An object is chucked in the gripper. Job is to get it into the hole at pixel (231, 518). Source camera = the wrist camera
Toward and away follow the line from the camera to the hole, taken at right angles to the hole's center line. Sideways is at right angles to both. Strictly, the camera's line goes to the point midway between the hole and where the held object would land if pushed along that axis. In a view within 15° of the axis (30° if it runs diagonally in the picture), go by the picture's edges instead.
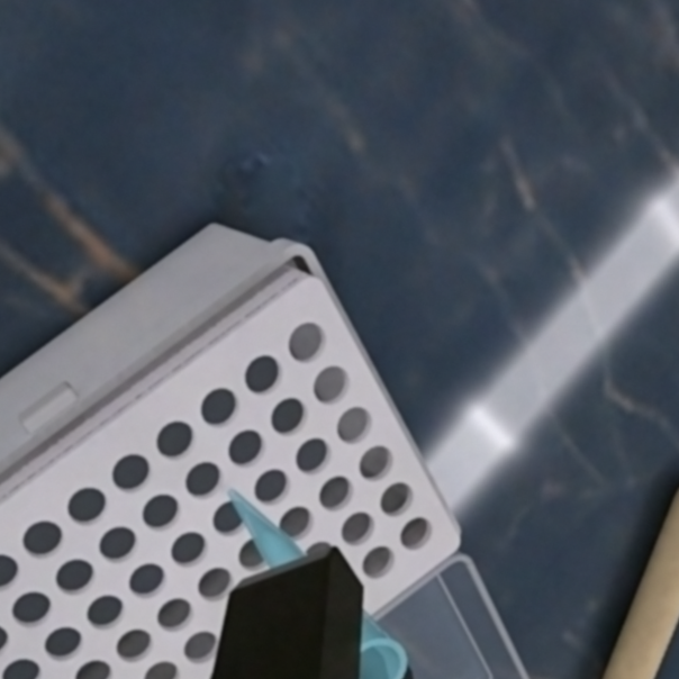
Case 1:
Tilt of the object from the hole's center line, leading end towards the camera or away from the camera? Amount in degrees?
Away, 3 degrees
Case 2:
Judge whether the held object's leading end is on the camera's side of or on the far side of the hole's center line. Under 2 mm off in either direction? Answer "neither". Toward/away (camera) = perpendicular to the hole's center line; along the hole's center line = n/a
Camera's side
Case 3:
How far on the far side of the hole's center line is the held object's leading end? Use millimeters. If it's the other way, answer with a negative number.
-5.4
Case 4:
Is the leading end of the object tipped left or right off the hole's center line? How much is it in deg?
Right, 2 degrees
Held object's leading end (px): (231, 491)
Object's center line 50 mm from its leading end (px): (324, 604)
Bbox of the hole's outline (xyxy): [213, 501, 249, 536]
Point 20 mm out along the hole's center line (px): (268, 560)
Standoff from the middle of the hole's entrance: 1.5 mm
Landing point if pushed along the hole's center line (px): (228, 489)
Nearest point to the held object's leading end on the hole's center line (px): (233, 521)
